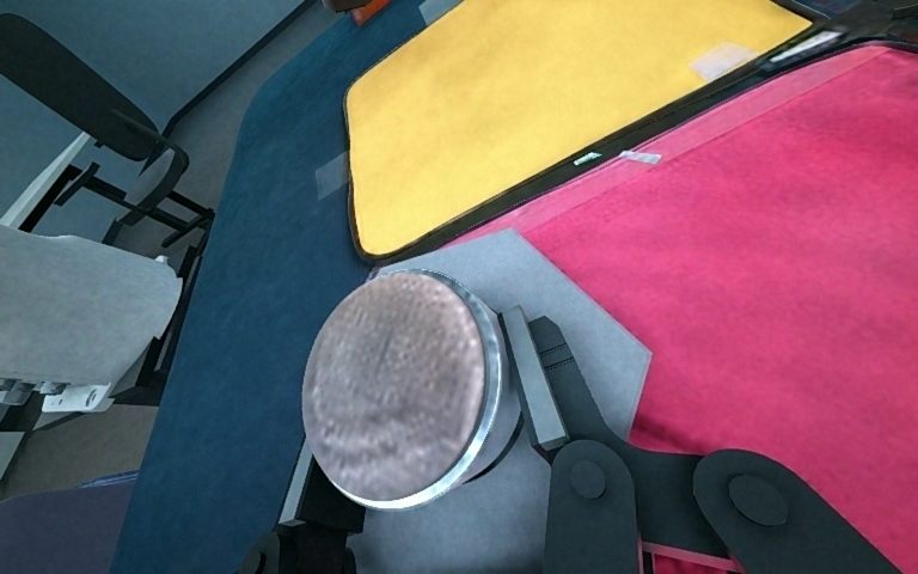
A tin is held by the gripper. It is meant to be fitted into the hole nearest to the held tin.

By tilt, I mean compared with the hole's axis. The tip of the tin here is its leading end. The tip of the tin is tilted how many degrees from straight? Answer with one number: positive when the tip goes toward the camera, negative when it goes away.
-3°

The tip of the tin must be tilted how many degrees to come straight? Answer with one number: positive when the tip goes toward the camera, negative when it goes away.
+3°

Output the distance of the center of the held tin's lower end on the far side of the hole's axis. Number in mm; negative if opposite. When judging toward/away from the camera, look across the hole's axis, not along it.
-2.7
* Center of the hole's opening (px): [442, 380]
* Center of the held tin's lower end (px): [434, 378]
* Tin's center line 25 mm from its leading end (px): [388, 372]
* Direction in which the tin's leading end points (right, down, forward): [0.39, 0.33, 0.86]
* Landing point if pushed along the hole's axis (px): [448, 383]
